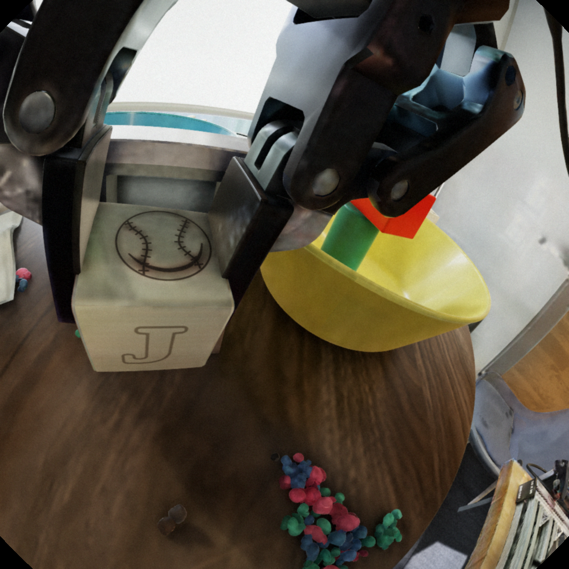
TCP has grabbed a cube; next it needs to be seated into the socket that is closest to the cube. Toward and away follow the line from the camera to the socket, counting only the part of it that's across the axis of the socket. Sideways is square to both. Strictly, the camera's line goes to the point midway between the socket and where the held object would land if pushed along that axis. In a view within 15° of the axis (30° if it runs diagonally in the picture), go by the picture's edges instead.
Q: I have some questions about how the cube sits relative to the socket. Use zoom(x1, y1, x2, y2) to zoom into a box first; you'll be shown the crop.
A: zoom(50, 130, 320, 400)
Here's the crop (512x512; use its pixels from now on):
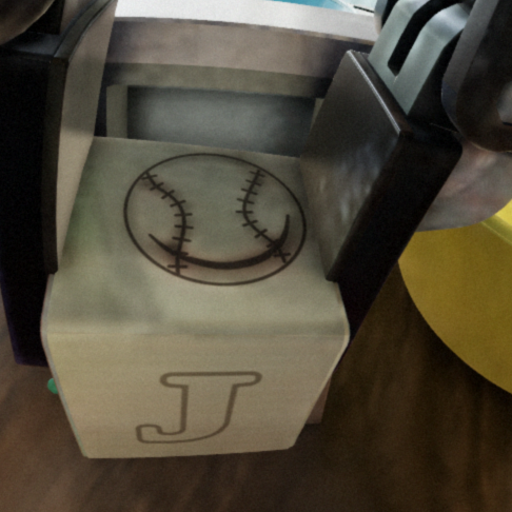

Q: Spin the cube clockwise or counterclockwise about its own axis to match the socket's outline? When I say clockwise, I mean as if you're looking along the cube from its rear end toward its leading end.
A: Counterclockwise

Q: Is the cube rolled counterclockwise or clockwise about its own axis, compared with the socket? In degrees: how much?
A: Clockwise, 6 degrees

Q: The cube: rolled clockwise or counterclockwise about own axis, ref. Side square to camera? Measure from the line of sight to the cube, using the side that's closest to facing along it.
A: Clockwise

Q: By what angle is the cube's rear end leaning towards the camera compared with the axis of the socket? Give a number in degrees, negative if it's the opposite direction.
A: -8

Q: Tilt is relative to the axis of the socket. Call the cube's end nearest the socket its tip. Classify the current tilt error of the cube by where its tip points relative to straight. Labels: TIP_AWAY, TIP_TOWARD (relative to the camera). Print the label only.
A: TIP_TOWARD

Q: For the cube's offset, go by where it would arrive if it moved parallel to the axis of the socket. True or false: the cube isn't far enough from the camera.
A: False

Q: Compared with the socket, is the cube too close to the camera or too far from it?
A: Too far

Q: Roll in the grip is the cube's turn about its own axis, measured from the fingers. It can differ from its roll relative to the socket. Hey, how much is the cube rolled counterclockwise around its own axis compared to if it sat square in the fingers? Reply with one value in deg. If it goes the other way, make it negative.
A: 3

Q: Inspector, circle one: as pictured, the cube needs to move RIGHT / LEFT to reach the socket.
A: Right

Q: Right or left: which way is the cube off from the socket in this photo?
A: It's off to the left.

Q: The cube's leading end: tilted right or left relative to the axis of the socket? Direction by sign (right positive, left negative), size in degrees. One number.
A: -4

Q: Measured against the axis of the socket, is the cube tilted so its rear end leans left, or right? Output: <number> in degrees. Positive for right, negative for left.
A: 4

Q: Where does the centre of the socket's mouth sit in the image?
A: [212, 189]

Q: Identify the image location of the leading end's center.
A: [185, 224]

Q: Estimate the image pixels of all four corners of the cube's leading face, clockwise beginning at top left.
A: [86, 130], [308, 153], [262, 292], [92, 286]

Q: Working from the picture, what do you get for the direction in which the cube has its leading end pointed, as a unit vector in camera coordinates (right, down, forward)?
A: [-0.33, -0.78, 0.53]

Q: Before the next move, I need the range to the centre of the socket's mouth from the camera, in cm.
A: 7.9 cm

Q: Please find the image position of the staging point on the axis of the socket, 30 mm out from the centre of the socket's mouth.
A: [206, 339]

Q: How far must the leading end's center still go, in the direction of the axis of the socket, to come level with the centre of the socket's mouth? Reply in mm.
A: 5.1 mm

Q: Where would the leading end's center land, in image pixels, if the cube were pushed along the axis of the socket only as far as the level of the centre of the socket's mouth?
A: [188, 205]

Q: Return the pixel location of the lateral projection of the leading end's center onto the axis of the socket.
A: [210, 208]
